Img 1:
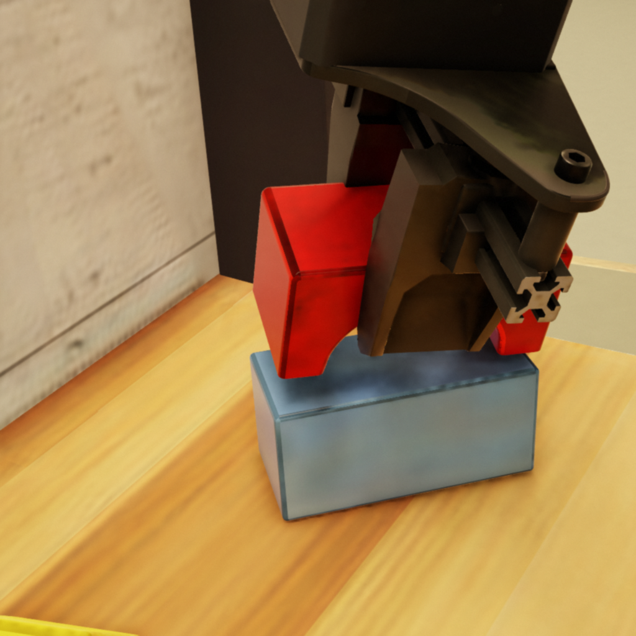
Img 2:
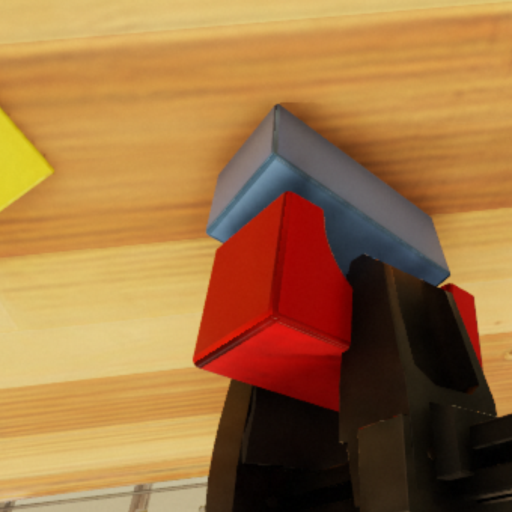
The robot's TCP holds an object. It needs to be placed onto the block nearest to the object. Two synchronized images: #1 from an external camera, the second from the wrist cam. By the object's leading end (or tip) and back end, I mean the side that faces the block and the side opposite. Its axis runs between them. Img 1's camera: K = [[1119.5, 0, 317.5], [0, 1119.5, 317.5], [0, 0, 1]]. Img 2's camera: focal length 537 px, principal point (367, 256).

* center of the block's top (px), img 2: (336, 256)
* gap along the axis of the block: 8 mm

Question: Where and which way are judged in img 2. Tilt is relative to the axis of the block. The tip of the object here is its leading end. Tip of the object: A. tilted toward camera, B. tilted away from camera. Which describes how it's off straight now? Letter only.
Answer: A

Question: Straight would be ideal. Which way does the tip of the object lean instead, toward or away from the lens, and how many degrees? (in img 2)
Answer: Toward the lens, 15°
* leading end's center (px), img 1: (395, 319)
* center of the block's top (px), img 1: (390, 360)

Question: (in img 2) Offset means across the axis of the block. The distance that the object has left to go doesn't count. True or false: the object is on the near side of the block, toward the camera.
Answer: True

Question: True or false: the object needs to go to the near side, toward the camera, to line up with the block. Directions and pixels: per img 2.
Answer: False

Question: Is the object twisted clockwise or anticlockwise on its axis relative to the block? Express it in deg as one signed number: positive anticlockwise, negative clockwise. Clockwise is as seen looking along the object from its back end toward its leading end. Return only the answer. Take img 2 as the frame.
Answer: 0
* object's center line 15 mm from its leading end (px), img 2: (351, 328)
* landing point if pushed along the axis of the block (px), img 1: (396, 351)
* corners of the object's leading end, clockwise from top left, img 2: (214, 250), (287, 188), (476, 296), (397, 333)
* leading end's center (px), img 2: (352, 274)
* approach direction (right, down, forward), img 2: [-0.10, -0.63, 0.77]
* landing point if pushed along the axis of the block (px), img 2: (350, 253)
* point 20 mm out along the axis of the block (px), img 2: (340, 311)

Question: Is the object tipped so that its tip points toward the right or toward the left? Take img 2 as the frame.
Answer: Its tip points toward the right.
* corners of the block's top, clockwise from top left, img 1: (247, 351), (492, 308), (542, 369), (273, 419)

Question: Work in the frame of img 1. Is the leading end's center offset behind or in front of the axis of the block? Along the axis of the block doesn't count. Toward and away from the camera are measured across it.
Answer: behind

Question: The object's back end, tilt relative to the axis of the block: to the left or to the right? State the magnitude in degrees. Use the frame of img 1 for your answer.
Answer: right, 10°

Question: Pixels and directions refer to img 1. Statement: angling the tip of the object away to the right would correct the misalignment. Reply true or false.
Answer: true
